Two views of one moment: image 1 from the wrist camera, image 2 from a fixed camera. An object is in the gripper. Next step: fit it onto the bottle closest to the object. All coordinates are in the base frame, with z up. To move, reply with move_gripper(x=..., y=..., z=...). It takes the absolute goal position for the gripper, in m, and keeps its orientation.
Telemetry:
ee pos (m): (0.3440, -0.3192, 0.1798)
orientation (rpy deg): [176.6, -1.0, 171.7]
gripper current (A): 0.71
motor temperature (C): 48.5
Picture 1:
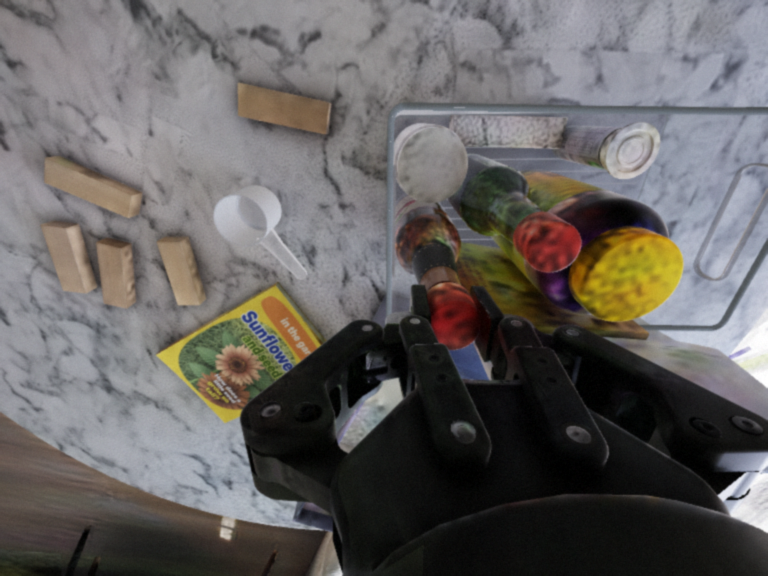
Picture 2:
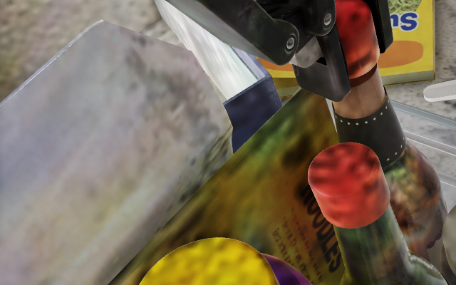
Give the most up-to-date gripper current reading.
0.71 A
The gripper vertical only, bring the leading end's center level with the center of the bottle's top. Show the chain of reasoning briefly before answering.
Now at (0.3440, -0.3192, 0.1798)
Move by (0.0000, 0.0000, -0.0064)
x: 0.3440 + 0.0000 = 0.3440
y: -0.3192 + 0.0000 = -0.3192
z: 0.1798 - 0.0064 = 0.1734
Answer: move_gripper(x=0.3440, y=-0.3192, z=0.1734)
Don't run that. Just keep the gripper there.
move_gripper(x=0.3440, y=-0.3192, z=0.1798)
